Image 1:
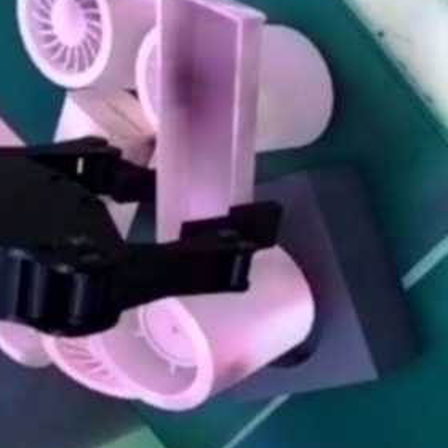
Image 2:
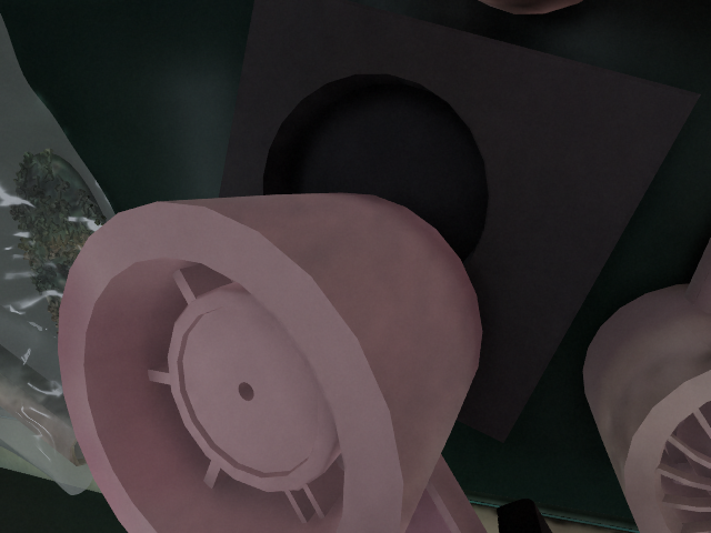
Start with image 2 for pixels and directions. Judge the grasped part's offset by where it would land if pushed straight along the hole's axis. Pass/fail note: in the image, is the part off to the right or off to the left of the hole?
Off to the right
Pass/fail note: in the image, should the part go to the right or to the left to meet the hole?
To the left
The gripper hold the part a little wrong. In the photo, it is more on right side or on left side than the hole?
Right side
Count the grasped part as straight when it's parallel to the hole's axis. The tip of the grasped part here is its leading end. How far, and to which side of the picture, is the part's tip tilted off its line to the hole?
7° to the right
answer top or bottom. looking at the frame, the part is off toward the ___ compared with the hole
bottom
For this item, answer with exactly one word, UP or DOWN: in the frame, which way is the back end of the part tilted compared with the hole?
UP
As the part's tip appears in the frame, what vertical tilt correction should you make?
Tip tilted up
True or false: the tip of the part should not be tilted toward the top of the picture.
False
